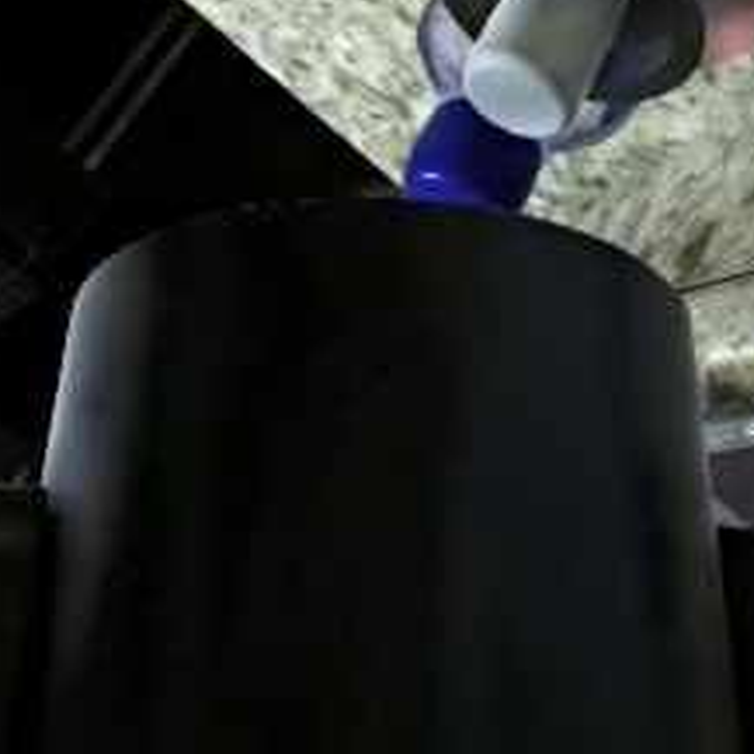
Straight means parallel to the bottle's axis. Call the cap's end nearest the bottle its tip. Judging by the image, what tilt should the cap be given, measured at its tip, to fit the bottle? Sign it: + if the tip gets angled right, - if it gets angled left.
24°
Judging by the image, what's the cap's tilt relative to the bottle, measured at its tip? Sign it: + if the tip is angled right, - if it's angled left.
-24°
